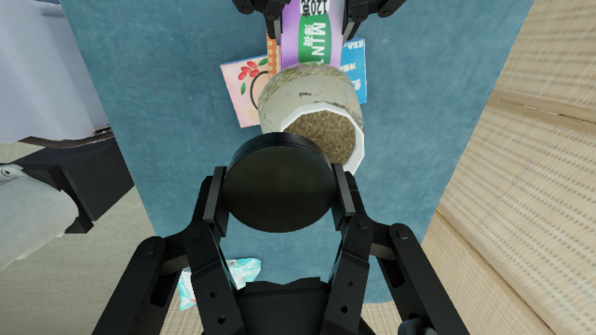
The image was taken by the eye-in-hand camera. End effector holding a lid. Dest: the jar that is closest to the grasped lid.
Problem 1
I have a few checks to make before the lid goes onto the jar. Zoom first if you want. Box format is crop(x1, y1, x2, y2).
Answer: crop(170, 20, 480, 330)
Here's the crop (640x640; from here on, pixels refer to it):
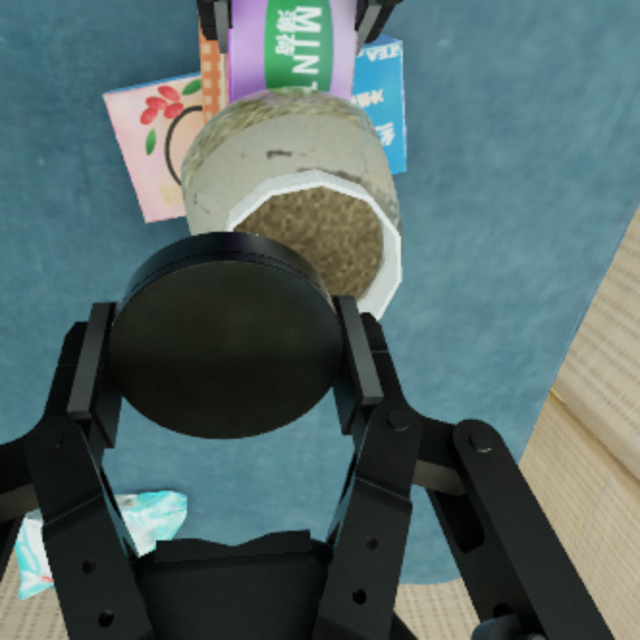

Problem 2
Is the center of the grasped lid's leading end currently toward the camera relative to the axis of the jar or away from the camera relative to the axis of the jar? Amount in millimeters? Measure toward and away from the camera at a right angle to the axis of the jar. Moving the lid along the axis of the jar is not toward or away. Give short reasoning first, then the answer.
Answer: Leading end at [227, 327], jar at [309, 275]
Gap along the axis ≈ 7.1 mm
Pushed straight on, it lands at [228, 315]
Its miss has a component of 31.8 px away from the camera
Scale that way ≈ 2.75 px/mm
Offset = 31.8 / 2.75 = 11.6 mm
Answer: away, 11.6 mm

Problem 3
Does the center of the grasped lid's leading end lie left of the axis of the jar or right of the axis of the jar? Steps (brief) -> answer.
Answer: Leading end at [227, 327], jar at [309, 275]
Gap along the axis ≈ 7.1 mm
Pushed straight on, it lands at [228, 315]
Its miss has a component of 84.8 px left
Scale that way ≈ 3.16 px/mm
Offset = 84.8 / 3.16 = 26.8 mm
Answer: left

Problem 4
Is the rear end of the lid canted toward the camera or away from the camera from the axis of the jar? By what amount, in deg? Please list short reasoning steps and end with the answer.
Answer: If it were straight, the lid would be seen about 33° from end-on
It's seen about 37° from end-on
Its rear end leans 37 - 33 = 4° away from the camera, so its leading end points toward the camera
Answer: away, 4 degrees

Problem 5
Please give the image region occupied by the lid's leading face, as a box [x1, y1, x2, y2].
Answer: [118, 230, 331, 401]

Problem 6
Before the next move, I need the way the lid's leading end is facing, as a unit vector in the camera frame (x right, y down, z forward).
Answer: [-0.09, -0.55, 0.83]

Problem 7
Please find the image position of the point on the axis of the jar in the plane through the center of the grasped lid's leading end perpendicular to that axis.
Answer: [312, 286]
